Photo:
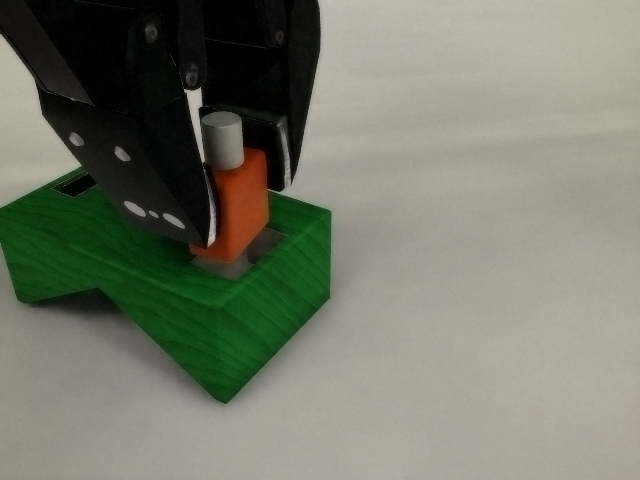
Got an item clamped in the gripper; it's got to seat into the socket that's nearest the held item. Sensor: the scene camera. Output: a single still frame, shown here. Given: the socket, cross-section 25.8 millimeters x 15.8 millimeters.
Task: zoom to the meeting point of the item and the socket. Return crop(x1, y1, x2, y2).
crop(60, 130, 320, 390)
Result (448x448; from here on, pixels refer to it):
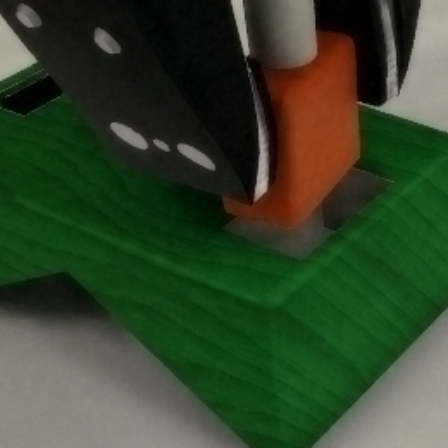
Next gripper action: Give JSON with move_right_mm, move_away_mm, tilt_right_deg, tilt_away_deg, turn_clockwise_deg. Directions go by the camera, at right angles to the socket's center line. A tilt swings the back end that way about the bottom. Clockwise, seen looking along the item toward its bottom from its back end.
{"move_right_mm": 2.4, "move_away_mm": 2.5, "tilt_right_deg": 0, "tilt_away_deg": 0, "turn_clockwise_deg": 10}
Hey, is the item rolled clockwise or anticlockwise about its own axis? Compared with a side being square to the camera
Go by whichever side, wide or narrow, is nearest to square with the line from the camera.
Clockwise
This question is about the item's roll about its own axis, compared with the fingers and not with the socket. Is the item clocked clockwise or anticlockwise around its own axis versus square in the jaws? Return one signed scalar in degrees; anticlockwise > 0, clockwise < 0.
10
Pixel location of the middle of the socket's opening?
(310, 200)
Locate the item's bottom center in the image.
(294, 189)
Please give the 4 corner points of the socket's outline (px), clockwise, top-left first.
(218, 224), (318, 150), (397, 177), (301, 257)
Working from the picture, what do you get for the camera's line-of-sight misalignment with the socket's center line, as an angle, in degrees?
56°
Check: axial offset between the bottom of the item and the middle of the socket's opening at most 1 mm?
No
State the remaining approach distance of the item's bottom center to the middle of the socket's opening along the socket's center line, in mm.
4.1 mm
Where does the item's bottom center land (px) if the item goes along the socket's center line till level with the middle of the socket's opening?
(296, 210)
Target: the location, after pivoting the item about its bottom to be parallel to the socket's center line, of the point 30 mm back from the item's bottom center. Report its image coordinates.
(281, 19)
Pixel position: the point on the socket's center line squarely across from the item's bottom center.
(308, 179)
